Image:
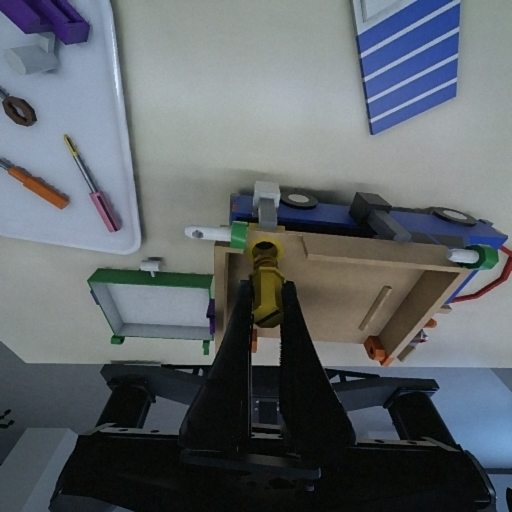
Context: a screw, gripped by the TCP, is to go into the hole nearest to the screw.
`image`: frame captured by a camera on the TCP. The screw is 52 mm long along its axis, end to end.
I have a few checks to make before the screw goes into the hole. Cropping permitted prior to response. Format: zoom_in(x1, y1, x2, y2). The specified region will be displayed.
zoom_in(200, 210, 340, 350)
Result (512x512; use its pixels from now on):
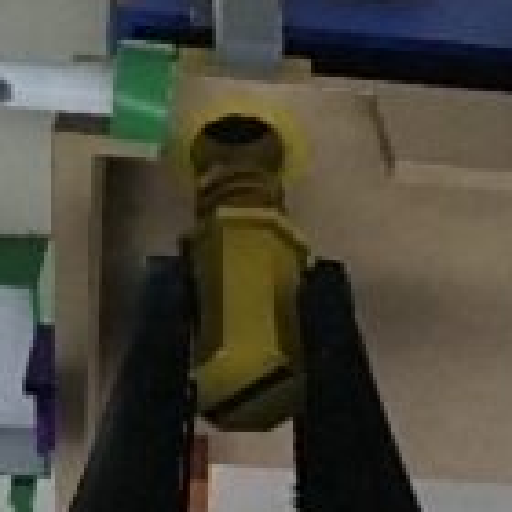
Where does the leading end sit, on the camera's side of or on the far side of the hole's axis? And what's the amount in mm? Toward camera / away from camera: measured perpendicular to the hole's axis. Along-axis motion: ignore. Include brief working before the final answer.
Leading end at [239, 189], hole at [237, 158]
Gap along the axis ≈ 2.3 mm
Pushed straight in, it lands at [239, 182]
Its miss has a component of 24.8 px away from the camera
Scale that way ≈ 3.91 px/mm
Offset = 24.8 / 3.91 = 6.3 mm
Answer: far side, 6.3 mm
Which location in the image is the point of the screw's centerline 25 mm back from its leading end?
[242, 272]
